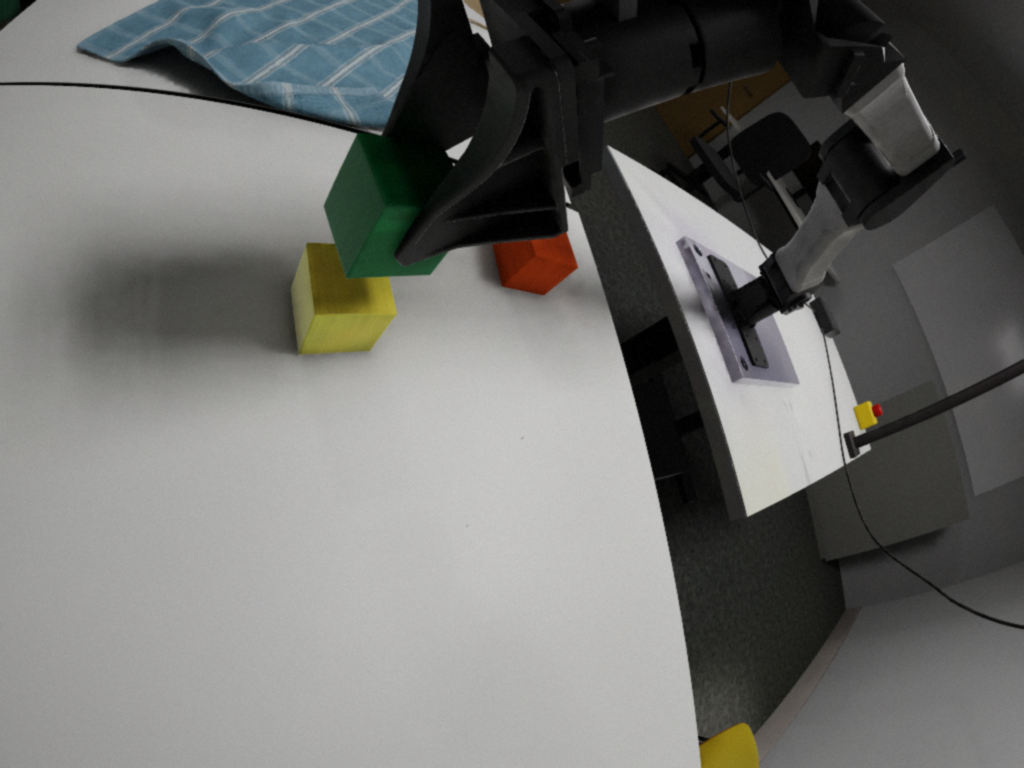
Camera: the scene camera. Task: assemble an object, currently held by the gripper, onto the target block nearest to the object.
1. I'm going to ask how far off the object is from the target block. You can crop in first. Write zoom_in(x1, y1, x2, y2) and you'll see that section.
zoom_in(250, 110, 480, 340)
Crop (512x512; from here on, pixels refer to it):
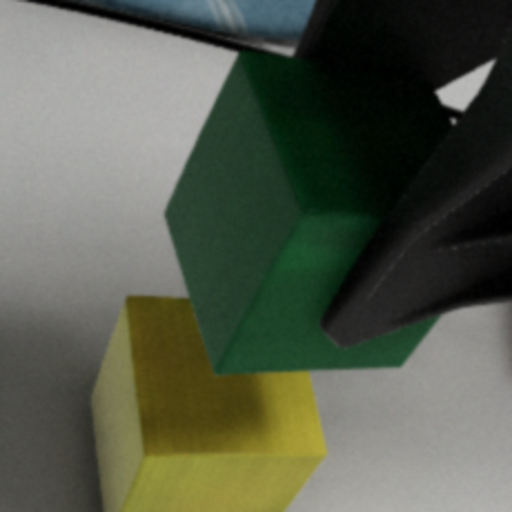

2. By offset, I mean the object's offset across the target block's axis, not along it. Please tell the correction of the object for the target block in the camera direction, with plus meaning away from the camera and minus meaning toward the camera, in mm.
-3 mm

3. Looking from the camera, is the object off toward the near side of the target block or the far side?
Far side

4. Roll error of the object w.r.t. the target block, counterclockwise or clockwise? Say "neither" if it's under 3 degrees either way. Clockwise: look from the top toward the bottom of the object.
Counterclockwise

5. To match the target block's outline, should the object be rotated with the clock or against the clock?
with

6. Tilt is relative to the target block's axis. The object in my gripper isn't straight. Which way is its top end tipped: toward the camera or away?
Away from the camera.

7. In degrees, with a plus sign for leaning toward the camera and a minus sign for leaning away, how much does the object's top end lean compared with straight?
-4°

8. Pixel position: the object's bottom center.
(281, 290)

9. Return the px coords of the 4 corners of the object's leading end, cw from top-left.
(161, 213), (337, 221), (402, 369), (213, 377)

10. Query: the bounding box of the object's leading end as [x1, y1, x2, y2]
[161, 213, 402, 377]

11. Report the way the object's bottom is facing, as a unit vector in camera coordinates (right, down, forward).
[-0.58, 0.43, 0.69]

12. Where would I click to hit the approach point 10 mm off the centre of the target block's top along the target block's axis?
(237, 350)

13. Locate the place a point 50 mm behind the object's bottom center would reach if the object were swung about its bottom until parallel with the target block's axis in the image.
(370, 143)

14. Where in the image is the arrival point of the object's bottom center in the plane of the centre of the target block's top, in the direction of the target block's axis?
(236, 369)
